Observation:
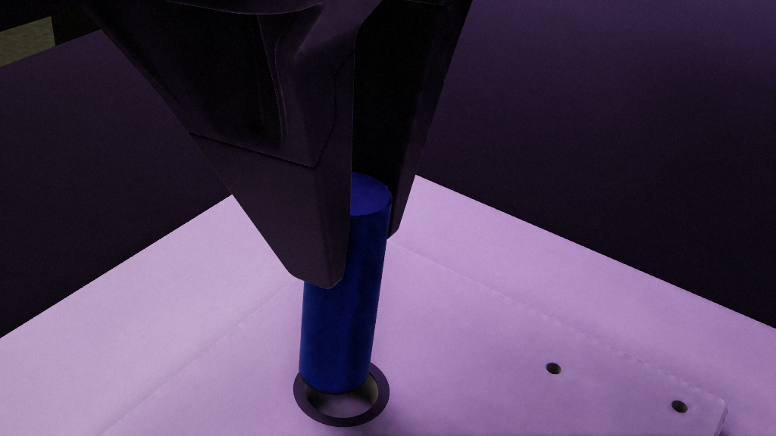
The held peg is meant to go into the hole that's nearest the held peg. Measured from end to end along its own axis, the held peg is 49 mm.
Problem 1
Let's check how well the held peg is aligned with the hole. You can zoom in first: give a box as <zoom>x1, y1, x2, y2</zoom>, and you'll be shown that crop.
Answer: <zoom>180, 206, 410, 436</zoom>
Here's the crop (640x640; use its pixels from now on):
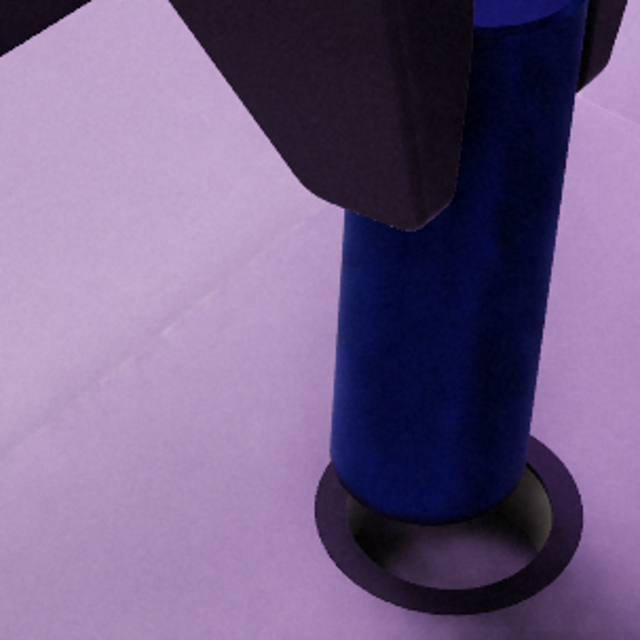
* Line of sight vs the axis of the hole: 42°
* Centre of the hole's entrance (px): [449, 508]
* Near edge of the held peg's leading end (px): [420, 530]
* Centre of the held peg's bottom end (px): [427, 455]
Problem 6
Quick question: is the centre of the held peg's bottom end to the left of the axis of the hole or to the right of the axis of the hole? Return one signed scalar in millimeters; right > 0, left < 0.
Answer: -2
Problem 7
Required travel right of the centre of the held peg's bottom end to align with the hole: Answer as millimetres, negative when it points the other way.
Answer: 2
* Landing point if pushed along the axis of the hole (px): [424, 490]
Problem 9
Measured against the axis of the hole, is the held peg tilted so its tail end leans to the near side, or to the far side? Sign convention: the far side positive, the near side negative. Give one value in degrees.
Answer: 0
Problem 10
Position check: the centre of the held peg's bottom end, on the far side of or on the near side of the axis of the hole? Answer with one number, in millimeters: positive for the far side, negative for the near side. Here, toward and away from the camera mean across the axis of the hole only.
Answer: 2
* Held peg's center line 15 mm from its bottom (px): [441, 322]
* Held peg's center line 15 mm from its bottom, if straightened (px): [439, 322]
